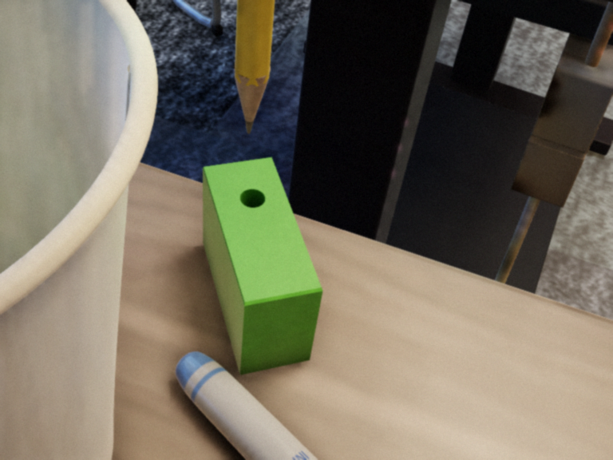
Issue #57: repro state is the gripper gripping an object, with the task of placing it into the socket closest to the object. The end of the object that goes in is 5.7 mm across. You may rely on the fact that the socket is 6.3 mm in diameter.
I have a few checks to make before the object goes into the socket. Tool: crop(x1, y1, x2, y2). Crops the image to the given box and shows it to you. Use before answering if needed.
crop(60, 0, 370, 310)
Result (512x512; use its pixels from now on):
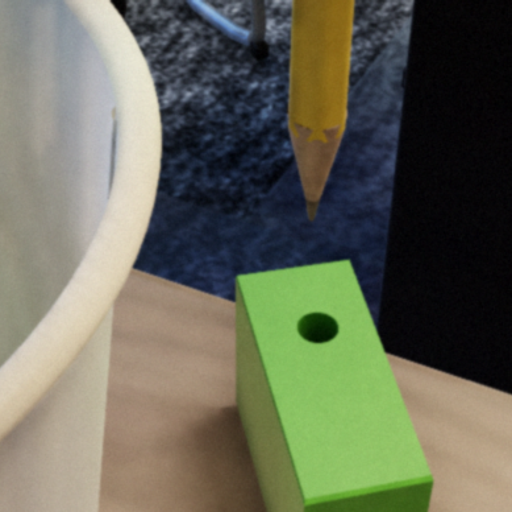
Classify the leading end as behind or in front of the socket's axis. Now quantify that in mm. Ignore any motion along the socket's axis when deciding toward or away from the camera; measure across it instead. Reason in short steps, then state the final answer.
Leading end at (311, 219), socket at (317, 327)
Gap along the axis ≈ 26.3 mm
Pushed straight in, it lands at (304, 352)
Its miss has a component of 25.1 px toward the viewer
Scale that way ≈ 4.96 px/mm
Offset = 25.1 / 4.96 = 5.1 mm
Answer: in front, 5.1 mm
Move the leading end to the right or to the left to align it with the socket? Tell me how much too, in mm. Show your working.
Leading end at (311, 219), socket at (317, 327)
Gap along the axis ≈ 26.3 mm
Pushed straight in, it lands at (304, 352)
Its miss has a component of 12.3 px to the left
Scale that way ≈ 6.71 px/mm
Offset = 12.3 / 6.71 = 1.8 mm
Answer: right, 1.8 mm
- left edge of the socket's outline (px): (296, 326)
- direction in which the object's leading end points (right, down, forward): [-0.10, 0.66, 0.74]
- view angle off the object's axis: 49°
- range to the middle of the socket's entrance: 19.5 cm
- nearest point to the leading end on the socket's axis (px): (326, 195)
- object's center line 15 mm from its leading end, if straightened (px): (316, 129)
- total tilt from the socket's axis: 1°
